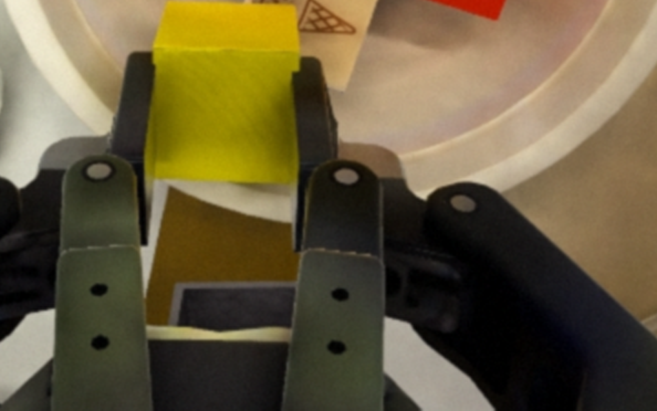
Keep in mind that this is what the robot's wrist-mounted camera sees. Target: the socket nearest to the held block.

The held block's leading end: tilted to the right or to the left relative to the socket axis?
Left
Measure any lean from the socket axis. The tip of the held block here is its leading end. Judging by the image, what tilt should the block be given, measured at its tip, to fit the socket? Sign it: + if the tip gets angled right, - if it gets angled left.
5°
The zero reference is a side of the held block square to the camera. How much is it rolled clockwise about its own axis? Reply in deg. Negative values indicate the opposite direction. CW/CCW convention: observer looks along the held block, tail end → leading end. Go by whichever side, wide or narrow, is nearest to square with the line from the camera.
2
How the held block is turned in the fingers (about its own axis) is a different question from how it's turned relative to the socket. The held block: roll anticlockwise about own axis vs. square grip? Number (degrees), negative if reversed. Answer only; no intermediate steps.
-2
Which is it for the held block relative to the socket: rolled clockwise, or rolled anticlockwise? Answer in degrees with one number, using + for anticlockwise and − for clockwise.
2
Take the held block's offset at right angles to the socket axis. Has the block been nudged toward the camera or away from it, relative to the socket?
Away from it
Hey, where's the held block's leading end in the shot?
[225, 149]
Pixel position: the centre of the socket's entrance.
[241, 332]
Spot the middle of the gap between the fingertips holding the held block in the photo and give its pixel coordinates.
[225, 95]
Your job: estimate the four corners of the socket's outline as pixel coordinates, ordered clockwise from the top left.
[182, 288], [307, 286], [310, 382], [167, 383]
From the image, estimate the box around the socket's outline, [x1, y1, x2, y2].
[167, 286, 310, 383]
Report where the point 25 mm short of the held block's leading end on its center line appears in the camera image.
[228, 45]
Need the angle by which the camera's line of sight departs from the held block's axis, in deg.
63°
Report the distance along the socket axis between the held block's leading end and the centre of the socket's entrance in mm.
47.9 mm
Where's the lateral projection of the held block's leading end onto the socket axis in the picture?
[227, 158]
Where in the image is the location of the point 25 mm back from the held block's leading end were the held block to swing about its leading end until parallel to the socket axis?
[217, 48]
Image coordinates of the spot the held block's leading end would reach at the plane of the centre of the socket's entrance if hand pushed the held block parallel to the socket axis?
[239, 320]
